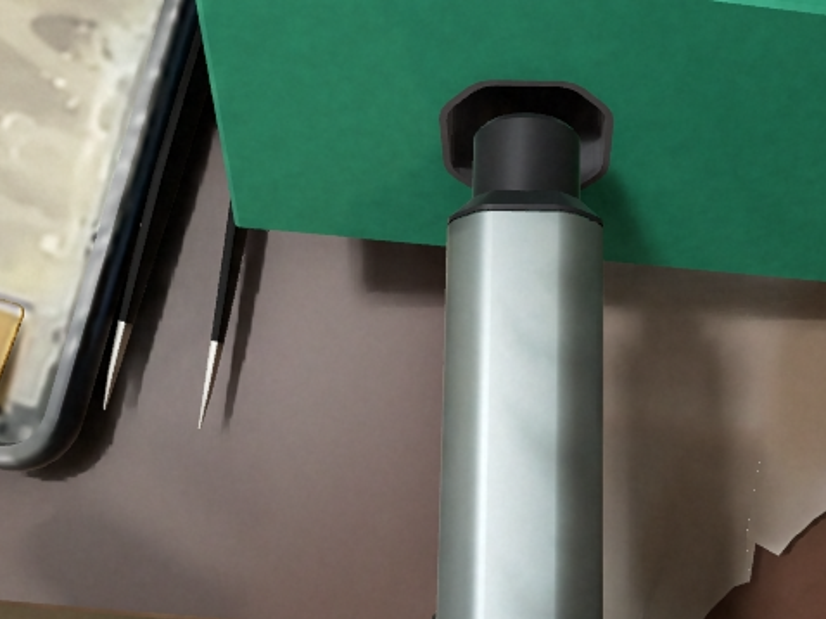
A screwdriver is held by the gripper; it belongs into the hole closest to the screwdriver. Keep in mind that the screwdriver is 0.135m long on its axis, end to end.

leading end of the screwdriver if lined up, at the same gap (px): (526, 165)
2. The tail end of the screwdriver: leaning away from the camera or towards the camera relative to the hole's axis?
away
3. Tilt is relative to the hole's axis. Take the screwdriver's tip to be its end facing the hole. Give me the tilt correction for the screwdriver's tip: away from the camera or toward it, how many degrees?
Away from the camera, 17°
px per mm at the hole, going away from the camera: 5.9
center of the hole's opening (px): (526, 142)
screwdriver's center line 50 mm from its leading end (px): (520, 591)
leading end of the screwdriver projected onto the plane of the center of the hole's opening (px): (527, 109)
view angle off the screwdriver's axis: 65 deg
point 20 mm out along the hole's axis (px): (523, 286)
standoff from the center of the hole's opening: 3.3 mm
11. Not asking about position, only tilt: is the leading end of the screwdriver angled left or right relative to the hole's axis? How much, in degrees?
0 deg
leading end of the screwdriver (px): (527, 132)
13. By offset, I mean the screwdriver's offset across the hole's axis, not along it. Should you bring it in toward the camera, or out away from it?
Out away from it
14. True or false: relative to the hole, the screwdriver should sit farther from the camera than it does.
True
